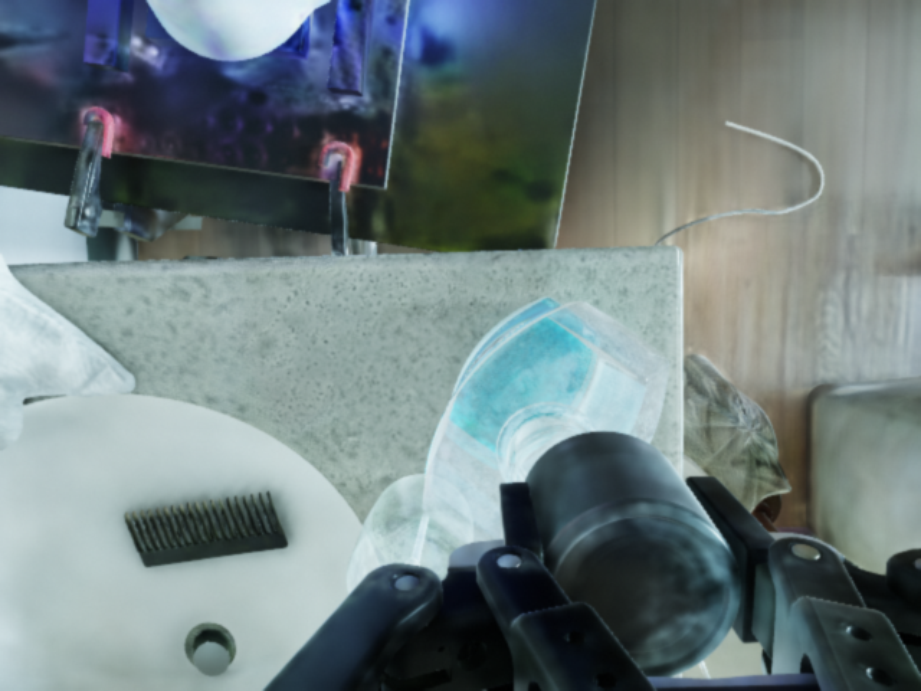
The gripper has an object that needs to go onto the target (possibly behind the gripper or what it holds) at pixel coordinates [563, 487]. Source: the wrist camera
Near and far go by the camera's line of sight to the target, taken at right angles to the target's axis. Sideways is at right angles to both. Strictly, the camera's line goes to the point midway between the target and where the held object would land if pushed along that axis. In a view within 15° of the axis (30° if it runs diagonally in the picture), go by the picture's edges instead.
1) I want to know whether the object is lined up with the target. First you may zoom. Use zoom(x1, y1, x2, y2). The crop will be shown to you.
zoom(410, 341, 760, 691)
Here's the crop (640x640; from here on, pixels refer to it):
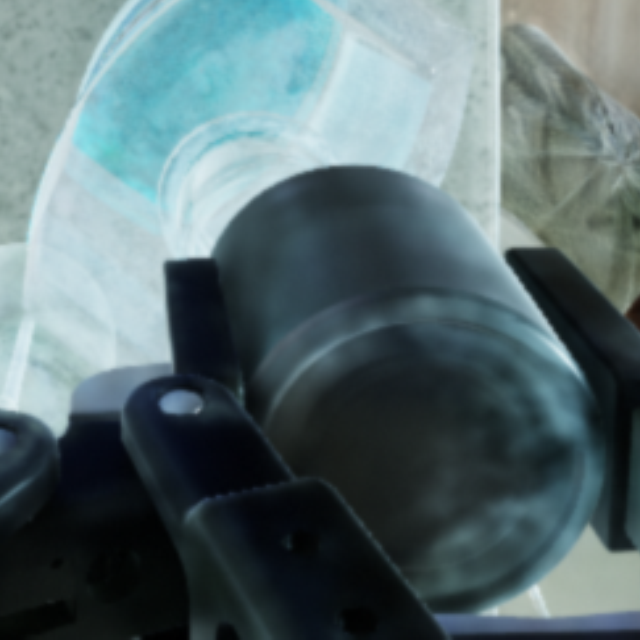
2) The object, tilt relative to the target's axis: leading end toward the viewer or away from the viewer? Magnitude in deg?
5° toward
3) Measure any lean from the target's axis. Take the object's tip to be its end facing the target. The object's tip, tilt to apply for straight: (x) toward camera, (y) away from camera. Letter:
y
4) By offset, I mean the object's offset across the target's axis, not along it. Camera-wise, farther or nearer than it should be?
Nearer
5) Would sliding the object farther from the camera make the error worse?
No
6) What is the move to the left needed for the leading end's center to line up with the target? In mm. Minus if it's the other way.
8
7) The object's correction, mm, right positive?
-8 mm
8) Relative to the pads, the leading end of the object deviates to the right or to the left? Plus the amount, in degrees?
1° right
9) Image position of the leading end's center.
(350, 300)
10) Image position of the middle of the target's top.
(281, 268)
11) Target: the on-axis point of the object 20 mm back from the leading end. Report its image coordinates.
(379, 368)
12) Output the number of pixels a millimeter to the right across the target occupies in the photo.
5.6
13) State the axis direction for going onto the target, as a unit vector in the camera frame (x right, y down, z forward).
[0.03, -0.09, 1.00]
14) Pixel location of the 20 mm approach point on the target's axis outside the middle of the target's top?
(296, 306)
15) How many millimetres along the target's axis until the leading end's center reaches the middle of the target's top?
43 mm
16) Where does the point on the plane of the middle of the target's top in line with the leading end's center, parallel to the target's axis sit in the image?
(306, 220)
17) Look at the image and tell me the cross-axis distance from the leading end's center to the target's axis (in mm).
10
